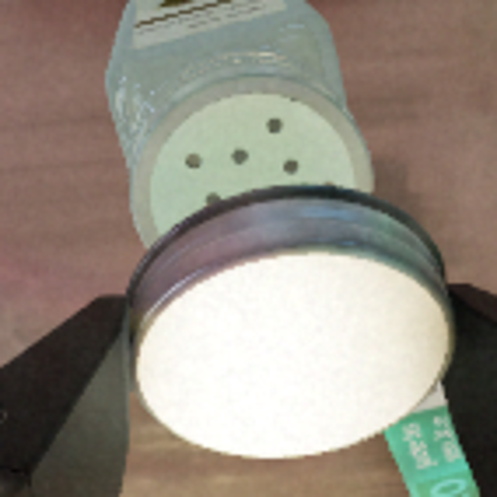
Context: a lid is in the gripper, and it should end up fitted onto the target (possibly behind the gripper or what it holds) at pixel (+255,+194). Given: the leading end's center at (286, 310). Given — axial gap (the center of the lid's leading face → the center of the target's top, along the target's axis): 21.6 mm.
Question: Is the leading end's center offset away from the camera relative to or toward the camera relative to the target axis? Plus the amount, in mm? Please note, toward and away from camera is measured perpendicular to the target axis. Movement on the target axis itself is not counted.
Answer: 8 mm away
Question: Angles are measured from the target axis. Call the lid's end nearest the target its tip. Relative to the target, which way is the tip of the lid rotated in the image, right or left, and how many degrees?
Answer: Right, 5 degrees
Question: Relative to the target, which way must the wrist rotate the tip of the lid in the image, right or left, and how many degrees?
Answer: Left, 5 degrees
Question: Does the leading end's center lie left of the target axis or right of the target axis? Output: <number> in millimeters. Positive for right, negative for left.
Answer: 0
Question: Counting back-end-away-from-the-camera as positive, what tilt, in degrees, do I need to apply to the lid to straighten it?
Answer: -14 degrees
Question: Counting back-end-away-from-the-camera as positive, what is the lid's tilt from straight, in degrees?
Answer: 14 degrees
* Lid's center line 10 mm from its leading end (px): (294, 366)
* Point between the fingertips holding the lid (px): (269, 328)
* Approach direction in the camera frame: [0.03, -0.41, 0.91]
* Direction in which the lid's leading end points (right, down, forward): [0.04, -0.63, 0.78]
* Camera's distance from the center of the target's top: 12.5 cm
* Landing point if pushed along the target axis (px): (268, 240)
